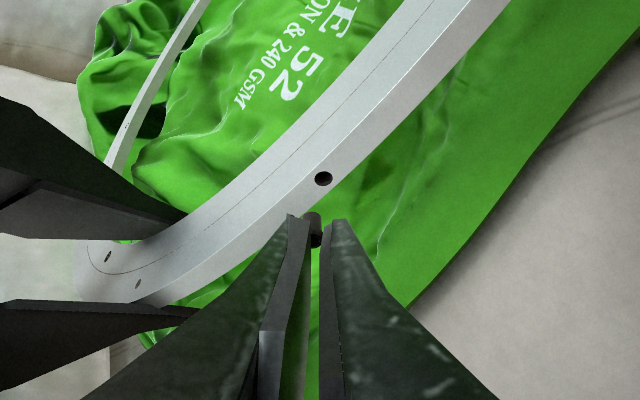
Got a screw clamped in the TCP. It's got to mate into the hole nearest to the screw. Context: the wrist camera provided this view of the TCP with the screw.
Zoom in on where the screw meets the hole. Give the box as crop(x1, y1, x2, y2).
crop(230, 120, 380, 270)
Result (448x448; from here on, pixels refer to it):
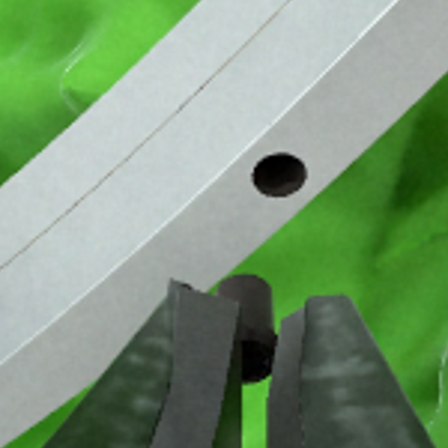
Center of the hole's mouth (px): [279, 175]
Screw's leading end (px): [243, 295]
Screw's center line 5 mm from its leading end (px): [245, 342]
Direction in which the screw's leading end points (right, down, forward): [-0.03, -0.62, 0.78]
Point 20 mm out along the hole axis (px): [305, 342]
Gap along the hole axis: 16.7 mm
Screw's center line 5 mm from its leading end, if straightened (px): [249, 342]
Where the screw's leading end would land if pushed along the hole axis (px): [228, 159]
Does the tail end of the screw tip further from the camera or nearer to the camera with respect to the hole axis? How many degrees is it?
Nearer, 0.5 degrees
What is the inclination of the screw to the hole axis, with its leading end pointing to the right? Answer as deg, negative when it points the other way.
3.2
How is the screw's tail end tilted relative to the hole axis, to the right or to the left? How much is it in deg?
Left, 3.2 degrees
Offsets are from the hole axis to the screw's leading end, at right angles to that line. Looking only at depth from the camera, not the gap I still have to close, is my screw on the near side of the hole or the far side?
It's on the near side.
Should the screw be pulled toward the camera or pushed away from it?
pushed
